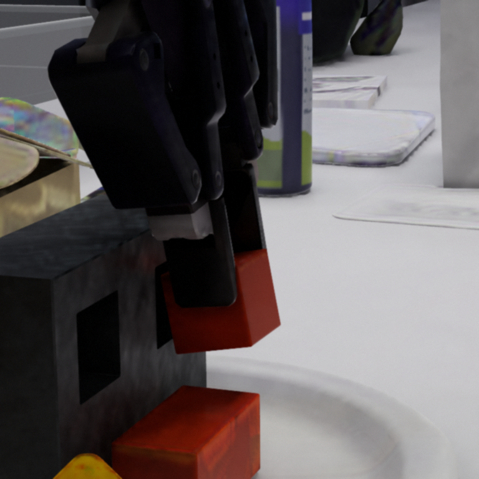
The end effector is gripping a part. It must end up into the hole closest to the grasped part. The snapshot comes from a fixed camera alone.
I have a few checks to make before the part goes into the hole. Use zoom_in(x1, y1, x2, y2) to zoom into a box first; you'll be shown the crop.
zoom_in(100, 240, 290, 430)
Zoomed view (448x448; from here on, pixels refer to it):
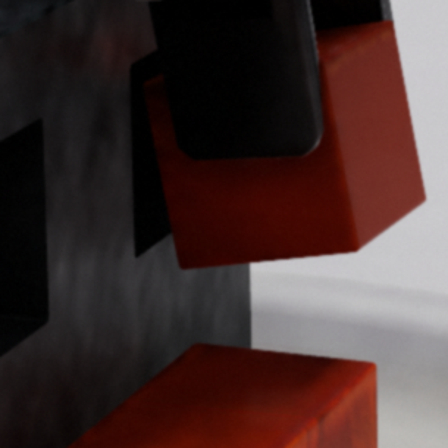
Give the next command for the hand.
Tilt the part's tail end 10° down in the image and 5° farther from the camera, pivoting on its leading end. Move the part 2.1 mm up in the image and 1.2 mm farther from the camera. Then guide it straight in.
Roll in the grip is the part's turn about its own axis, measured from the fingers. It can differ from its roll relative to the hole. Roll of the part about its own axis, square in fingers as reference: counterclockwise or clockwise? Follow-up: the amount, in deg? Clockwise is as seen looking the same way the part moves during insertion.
9° clockwise
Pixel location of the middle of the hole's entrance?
[171, 137]
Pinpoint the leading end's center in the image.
[199, 153]
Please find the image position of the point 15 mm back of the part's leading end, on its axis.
[291, 143]
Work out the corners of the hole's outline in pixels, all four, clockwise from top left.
[129, 65], [207, 19], [210, 204], [134, 259]
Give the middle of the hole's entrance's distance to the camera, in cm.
49.7 cm
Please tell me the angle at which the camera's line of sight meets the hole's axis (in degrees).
68
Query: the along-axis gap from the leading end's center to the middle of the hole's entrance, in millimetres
5.1
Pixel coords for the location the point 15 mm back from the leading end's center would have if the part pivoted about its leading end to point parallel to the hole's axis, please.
[295, 161]
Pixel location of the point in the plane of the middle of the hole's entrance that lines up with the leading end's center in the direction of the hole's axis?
[167, 151]
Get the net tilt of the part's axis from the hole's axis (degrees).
11
